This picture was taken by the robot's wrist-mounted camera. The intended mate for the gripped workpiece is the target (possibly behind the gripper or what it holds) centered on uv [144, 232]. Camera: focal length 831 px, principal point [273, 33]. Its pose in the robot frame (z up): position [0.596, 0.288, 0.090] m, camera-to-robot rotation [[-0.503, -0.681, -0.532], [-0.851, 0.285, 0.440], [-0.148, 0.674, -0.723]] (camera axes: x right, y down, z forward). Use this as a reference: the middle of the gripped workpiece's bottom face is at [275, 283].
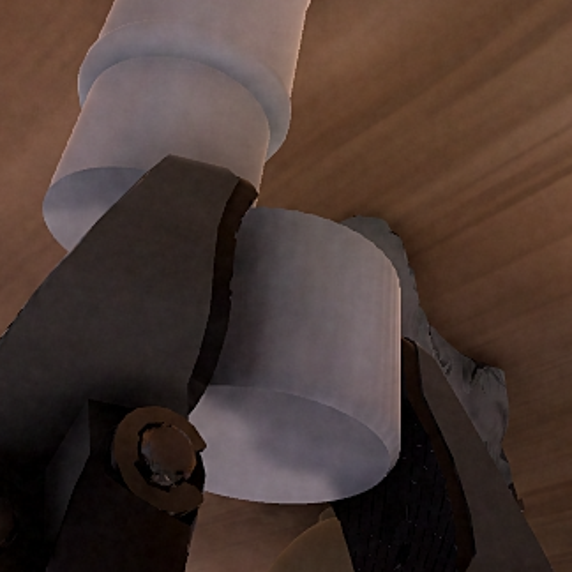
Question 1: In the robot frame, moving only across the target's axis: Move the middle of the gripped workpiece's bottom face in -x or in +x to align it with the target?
+x
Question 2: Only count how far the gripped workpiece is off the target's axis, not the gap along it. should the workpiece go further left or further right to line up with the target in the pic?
further left
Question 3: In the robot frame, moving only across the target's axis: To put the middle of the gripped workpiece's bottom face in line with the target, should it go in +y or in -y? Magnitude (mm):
+y, 17 mm
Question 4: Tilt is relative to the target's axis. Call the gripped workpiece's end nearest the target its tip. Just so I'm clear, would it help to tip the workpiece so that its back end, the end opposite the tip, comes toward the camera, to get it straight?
No
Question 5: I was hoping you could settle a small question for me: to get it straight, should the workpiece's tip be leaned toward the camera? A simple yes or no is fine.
Yes
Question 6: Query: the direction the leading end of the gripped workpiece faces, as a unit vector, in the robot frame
[-0.01, 0.05, -1.00]
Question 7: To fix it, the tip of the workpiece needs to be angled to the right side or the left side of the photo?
It needs to be angled to the right side.
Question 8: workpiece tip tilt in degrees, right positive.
-1.8
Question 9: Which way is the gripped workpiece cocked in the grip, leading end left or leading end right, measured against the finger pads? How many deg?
right, 0.5°
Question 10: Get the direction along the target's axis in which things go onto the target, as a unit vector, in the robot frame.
[0.00, 0.00, -1.00]
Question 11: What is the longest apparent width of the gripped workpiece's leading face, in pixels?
249 px
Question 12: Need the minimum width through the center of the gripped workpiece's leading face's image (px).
136 px
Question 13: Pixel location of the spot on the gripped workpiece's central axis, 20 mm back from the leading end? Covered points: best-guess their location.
[258, 418]
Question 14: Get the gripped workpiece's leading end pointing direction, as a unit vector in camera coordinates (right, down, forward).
[0.11, -0.66, 0.75]
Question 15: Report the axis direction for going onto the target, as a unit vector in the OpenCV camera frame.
[0.15, -0.67, 0.72]
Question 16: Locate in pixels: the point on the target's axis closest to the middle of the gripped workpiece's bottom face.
[136, 259]
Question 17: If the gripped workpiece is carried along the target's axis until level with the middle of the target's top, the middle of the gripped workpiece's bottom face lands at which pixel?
[279, 256]
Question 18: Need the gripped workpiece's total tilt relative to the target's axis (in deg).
2.6°
